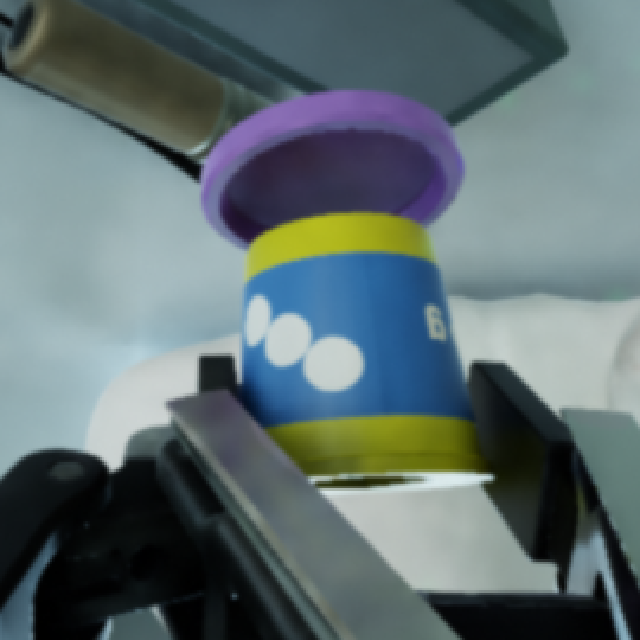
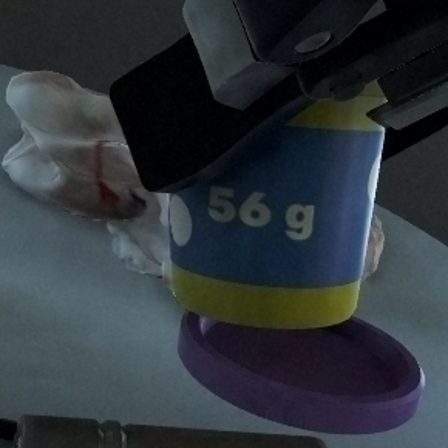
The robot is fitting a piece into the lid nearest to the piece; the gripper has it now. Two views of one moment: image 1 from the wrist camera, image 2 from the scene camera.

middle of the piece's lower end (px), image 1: [336, 247]
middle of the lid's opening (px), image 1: [331, 199]
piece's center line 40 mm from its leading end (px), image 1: [355, 446]
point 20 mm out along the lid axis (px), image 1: [342, 289]
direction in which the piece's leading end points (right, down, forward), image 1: [-0.03, -0.93, 0.36]
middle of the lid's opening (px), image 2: [306, 342]
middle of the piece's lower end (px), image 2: [264, 302]
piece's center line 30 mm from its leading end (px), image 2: [278, 156]
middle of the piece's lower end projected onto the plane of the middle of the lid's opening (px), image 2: [259, 324]
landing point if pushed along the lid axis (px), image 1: [334, 227]

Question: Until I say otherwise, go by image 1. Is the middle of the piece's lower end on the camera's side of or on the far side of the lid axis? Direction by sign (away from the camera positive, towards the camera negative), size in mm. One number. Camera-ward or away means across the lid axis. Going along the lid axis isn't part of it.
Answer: +10.8

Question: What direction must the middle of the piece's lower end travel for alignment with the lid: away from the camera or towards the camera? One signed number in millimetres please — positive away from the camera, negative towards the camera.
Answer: -10.8

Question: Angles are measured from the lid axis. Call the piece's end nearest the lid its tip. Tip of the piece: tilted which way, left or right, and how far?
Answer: 2° to the right

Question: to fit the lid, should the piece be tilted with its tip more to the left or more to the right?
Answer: left

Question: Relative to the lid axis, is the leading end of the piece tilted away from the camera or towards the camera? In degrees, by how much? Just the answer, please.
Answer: towards, 10°

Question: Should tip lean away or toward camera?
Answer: away

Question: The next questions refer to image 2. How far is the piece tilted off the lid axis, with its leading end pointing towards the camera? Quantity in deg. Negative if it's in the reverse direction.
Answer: +5

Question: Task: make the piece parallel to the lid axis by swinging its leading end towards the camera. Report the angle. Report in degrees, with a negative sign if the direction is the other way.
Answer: -5
